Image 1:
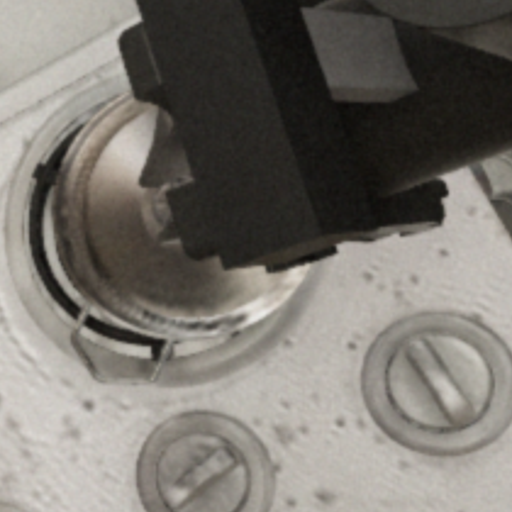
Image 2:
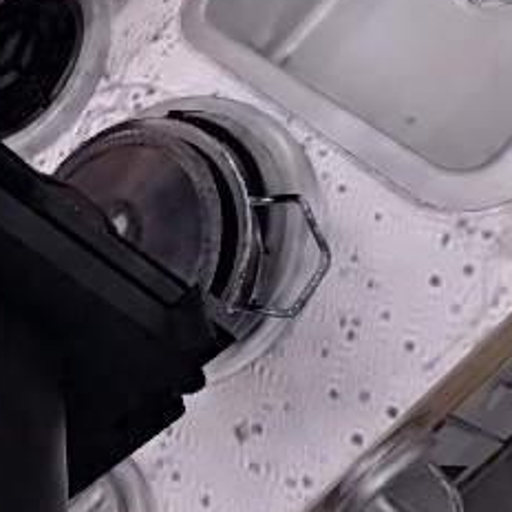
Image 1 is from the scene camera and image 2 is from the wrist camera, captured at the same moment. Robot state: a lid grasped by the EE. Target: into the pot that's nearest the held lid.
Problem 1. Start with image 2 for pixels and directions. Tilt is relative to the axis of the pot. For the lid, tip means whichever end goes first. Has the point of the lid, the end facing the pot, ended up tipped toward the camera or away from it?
Toward the camera
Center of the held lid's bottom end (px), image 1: (190, 209)
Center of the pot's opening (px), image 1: (183, 205)
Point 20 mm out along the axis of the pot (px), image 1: (171, 196)
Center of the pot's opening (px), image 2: (118, 239)
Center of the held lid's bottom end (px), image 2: (105, 247)
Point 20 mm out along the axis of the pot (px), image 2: (87, 223)
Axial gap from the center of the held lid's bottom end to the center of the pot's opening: 6.4 mm
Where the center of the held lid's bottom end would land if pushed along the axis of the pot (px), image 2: (115, 251)
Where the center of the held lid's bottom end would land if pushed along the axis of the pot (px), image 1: (193, 211)

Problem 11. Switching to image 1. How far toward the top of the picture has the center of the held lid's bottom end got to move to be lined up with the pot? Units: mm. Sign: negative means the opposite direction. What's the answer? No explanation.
2.7

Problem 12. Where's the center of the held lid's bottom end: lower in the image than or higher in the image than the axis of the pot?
Lower
